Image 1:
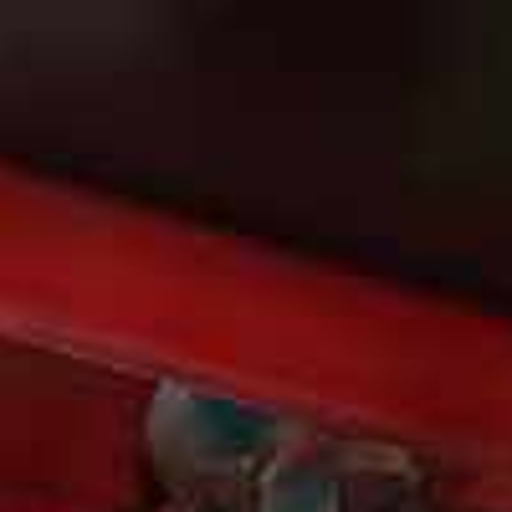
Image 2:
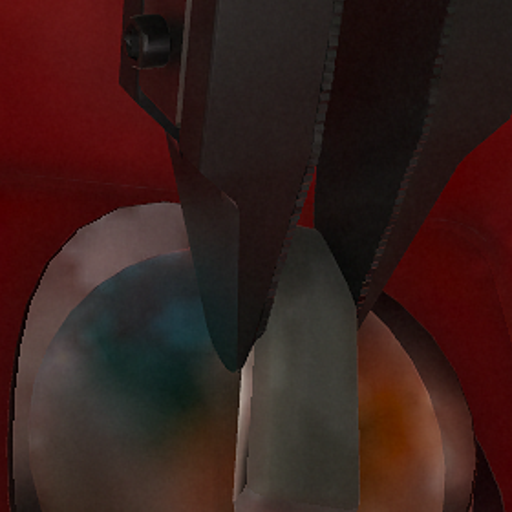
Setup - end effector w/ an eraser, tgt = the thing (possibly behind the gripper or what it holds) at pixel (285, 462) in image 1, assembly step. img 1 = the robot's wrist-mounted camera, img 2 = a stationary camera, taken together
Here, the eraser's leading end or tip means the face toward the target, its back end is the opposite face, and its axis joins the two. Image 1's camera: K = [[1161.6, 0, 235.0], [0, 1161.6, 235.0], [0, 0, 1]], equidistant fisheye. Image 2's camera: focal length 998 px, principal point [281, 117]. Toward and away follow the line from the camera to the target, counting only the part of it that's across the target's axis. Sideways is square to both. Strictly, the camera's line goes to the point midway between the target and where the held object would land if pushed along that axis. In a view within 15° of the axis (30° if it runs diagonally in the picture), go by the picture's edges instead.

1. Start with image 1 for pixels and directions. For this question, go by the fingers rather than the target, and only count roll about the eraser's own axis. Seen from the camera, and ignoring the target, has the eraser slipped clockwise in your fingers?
Yes
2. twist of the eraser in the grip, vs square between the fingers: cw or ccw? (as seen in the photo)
cw
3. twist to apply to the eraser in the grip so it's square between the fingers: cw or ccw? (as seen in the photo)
ccw
